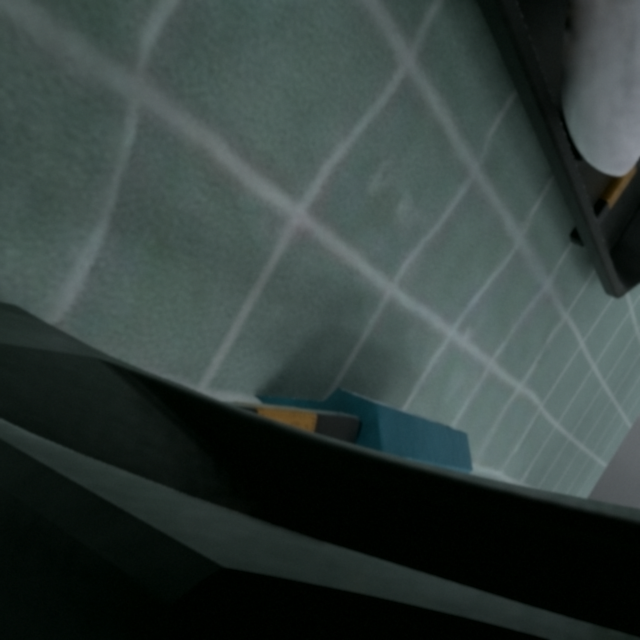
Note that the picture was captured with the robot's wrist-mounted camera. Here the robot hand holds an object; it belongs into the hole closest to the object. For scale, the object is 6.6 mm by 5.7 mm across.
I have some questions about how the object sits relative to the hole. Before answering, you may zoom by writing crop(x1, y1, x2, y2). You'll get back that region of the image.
crop(290, 390, 390, 490)
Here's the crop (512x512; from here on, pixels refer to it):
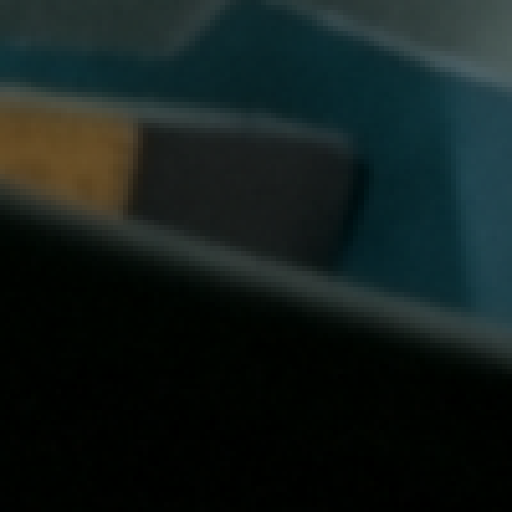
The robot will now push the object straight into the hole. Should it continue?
Not yet. Tilt the object's rear end 5° toward the top of the picture and 2° to the far side, pivoting on its leading end. Turn it 8° clockwise, as seen from its rear end. Shift the object 0.0010 m toward the bottom of the picture and 0.0025 m to the far side. Then guide it straight in.
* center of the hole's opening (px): (265, 228)
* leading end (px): (286, 207)
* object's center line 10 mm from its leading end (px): (163, 201)
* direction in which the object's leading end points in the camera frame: [0.48, 0.16, 0.86]
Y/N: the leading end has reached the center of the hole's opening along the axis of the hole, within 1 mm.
no
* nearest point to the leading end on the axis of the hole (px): (225, 219)
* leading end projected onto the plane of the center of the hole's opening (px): (325, 216)
